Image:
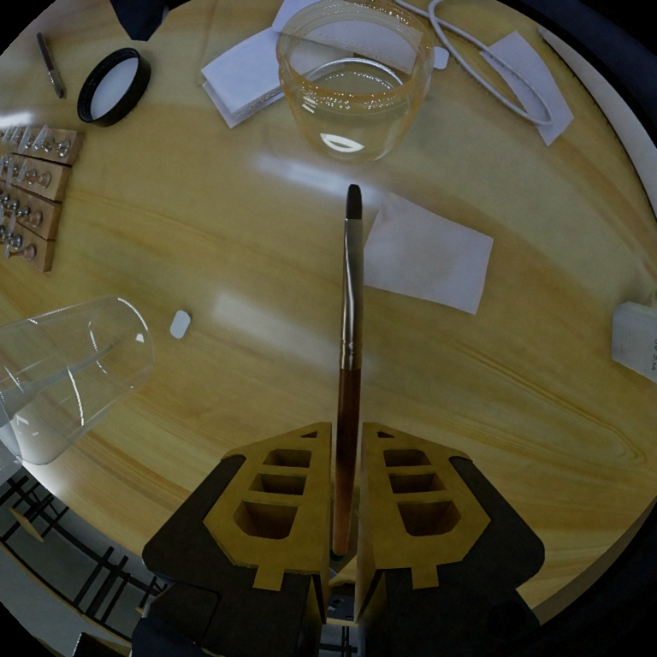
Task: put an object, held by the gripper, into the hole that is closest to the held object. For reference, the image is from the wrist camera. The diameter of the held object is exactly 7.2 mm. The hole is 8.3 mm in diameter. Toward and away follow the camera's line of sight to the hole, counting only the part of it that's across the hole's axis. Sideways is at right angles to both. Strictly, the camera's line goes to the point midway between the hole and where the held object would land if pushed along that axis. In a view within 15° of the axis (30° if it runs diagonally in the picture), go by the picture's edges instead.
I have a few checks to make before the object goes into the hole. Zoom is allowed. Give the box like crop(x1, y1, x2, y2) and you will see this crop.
crop(300, 490, 400, 590)
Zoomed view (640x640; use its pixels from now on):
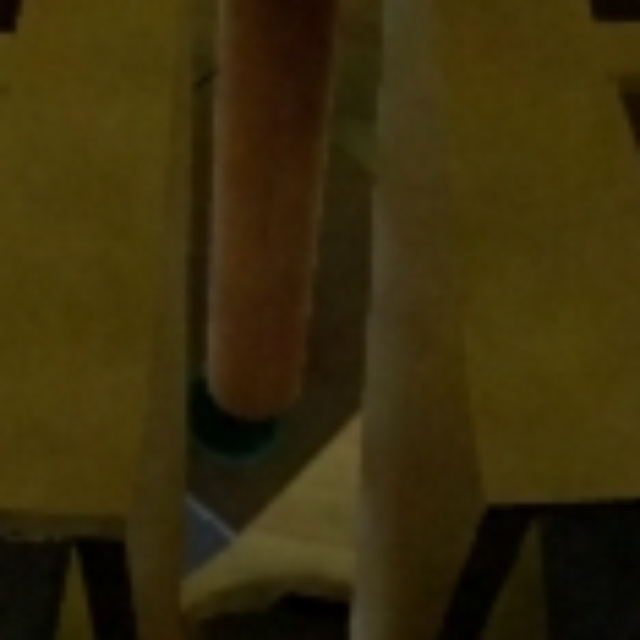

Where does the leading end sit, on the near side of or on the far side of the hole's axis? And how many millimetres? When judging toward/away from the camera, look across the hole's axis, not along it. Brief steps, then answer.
Leading end at (253, 390), hole at (229, 414)
Gap along the axis ≈ 4.7 mm
Pushed straight in, it lands at (226, 414)
Its miss has a component of 1.9 px to the near side
Scale that way ≈ 9.43 px/mm
Offset = 1.9 / 9.43 = 0.2 mm
Answer: Near side, 0.2 mm

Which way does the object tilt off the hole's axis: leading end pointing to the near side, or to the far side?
Far side

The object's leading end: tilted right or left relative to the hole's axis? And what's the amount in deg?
Right, 17°

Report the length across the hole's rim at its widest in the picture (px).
102 px

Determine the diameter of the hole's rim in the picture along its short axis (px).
78 px

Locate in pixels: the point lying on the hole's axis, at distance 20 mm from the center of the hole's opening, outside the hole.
(351, 299)

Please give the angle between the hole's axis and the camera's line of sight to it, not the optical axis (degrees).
39°

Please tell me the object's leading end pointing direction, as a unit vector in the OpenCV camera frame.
[0.00, 0.94, 0.35]

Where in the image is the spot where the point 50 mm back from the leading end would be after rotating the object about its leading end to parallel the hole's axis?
(609, 26)
